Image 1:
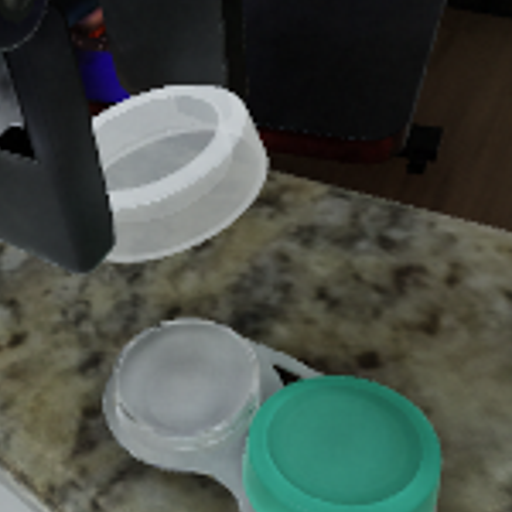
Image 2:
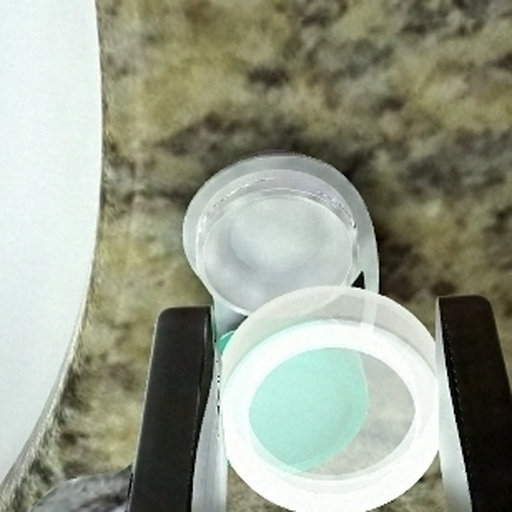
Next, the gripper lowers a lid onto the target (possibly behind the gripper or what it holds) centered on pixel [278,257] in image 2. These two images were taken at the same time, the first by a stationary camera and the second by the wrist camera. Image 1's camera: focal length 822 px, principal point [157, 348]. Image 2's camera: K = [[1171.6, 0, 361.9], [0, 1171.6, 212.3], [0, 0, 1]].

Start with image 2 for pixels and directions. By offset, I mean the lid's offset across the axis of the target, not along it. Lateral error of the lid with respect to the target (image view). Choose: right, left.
Right
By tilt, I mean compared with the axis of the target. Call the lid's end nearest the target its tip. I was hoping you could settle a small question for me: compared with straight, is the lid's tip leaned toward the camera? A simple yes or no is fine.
No
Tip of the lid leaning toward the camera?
No
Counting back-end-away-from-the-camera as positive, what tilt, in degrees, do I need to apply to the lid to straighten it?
14.3 degrees
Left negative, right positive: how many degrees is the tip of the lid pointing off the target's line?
3.1°
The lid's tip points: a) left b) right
b
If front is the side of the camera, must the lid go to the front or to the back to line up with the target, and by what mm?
To the back, 4.0 mm.
